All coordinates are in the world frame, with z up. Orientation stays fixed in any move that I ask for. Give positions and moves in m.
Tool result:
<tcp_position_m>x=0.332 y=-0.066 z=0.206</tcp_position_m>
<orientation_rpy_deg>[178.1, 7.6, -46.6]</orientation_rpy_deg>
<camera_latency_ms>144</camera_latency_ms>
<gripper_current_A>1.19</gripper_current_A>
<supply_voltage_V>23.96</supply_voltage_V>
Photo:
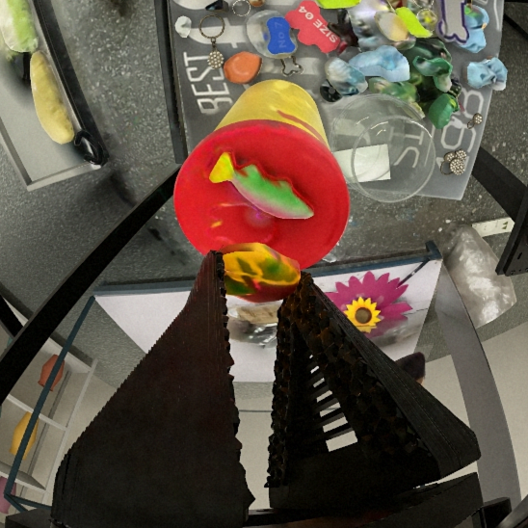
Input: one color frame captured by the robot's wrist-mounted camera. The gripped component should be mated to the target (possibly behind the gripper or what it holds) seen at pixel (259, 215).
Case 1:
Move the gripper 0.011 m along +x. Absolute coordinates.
x=0.343 y=-0.066 z=0.206

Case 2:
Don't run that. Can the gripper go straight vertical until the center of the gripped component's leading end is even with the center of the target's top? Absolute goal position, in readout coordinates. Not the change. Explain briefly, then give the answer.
Now at x=0.332 y=-0.066 z=0.206
Move by x=0.000 y=0.000 z=-0.044
x: 0.332 + 0.000 = 0.332
y: -0.066 + 0.000 = -0.066
z: 0.206 - 0.044 = 0.162
Answer: x=0.332 y=-0.066 z=0.162
